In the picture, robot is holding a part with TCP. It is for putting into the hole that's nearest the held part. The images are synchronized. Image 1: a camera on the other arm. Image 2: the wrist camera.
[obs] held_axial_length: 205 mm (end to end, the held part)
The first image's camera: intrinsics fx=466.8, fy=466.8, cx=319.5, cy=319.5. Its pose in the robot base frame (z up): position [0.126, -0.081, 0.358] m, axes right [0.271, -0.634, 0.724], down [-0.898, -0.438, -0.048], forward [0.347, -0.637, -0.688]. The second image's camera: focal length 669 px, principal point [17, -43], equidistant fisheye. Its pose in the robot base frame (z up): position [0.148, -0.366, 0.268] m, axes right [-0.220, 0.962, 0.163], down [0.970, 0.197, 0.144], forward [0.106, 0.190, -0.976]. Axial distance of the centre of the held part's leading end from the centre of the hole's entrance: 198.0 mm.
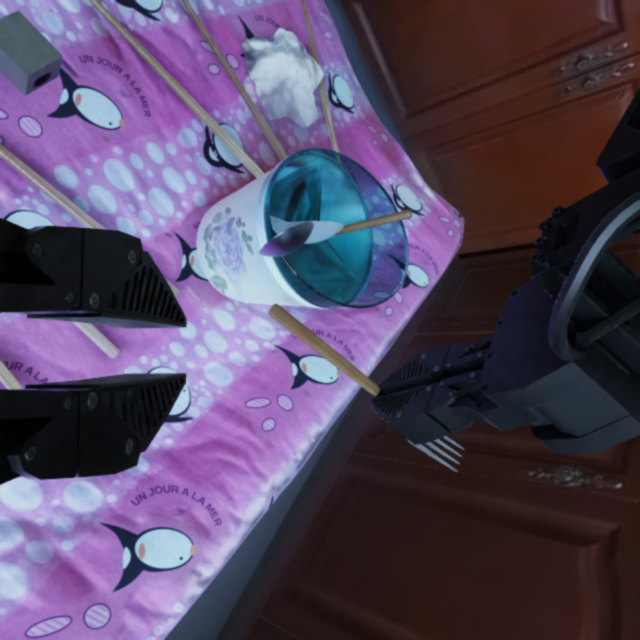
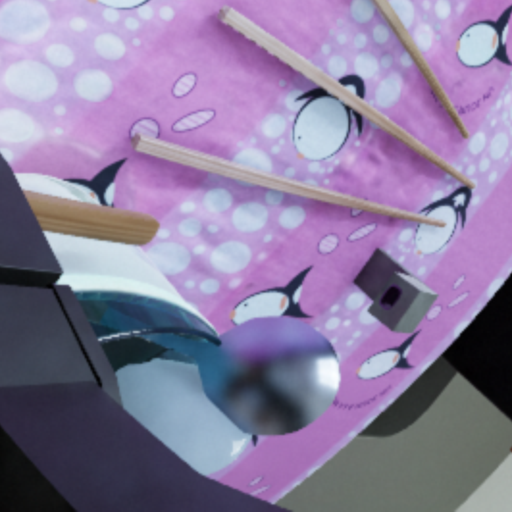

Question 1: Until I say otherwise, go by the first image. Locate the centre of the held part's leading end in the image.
[271, 307]

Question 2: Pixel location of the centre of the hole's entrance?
[42, 79]

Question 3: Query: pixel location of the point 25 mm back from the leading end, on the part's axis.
[297, 328]

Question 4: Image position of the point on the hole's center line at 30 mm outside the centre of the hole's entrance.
[83, 120]

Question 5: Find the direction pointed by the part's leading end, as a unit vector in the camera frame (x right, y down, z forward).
[-0.75, -0.62, -0.24]

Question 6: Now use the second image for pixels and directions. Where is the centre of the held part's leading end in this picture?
[151, 231]

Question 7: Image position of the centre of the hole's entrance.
[390, 297]

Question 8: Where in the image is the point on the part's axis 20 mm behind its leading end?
[109, 224]

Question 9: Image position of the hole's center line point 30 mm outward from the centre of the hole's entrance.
[368, 291]

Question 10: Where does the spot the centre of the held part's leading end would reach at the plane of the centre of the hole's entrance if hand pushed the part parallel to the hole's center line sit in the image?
[394, 296]

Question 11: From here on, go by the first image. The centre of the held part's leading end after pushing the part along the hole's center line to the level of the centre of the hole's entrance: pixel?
[41, 78]

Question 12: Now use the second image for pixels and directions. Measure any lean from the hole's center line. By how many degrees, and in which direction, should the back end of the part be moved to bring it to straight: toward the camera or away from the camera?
6°, away from the camera

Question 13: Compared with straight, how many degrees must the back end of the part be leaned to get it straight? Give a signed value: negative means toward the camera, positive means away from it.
+6°

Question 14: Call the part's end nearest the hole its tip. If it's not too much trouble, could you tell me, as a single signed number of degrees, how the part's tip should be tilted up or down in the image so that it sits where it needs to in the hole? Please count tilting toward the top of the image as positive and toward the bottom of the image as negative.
-5°

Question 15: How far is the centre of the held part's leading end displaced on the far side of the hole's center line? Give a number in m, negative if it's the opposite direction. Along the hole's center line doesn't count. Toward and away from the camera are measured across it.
-0.0022

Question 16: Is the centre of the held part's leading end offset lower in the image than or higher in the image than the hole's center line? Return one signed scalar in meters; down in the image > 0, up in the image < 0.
-0.0005
